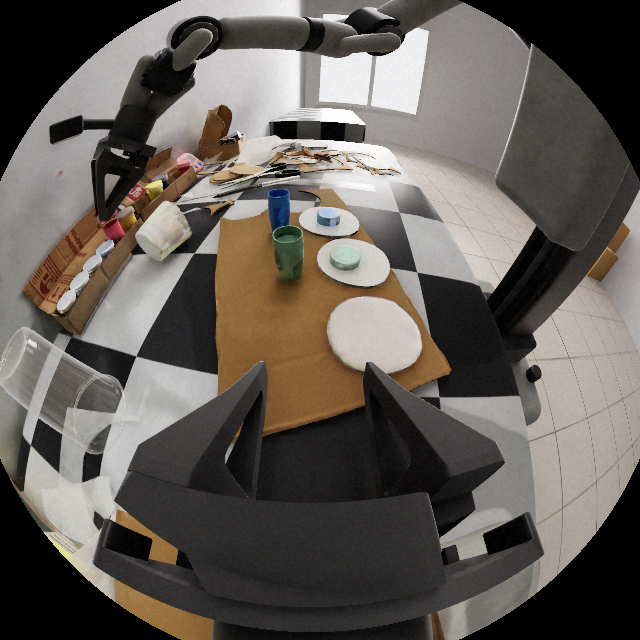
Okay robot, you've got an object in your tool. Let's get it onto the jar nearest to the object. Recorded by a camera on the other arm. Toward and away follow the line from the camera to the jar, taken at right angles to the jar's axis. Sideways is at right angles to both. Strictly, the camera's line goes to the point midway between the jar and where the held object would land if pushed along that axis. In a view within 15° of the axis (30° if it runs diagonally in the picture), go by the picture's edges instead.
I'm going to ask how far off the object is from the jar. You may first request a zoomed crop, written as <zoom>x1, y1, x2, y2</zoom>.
<zoom>70, 170, 170, 270</zoom>
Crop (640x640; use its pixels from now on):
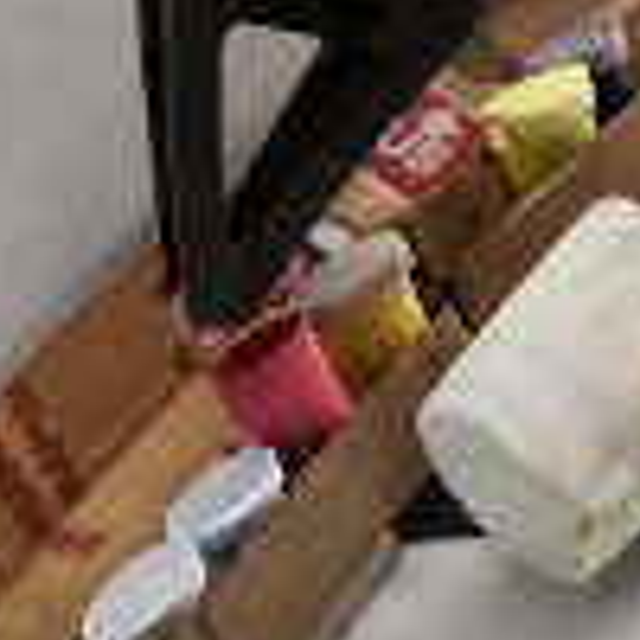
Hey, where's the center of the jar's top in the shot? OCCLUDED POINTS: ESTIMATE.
(254, 347)
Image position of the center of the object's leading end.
(243, 303)
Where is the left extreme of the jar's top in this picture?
(206, 381)
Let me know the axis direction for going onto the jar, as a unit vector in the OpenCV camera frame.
[-0.04, 0.59, 0.81]
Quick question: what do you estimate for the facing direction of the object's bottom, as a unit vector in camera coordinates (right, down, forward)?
[-0.05, 0.57, 0.82]
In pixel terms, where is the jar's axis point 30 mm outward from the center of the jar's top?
(199, 230)
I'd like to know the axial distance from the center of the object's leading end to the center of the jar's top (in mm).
9.0 mm
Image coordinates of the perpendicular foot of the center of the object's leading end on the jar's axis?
(238, 313)
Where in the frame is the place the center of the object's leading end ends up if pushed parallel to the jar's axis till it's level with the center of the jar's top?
(259, 338)
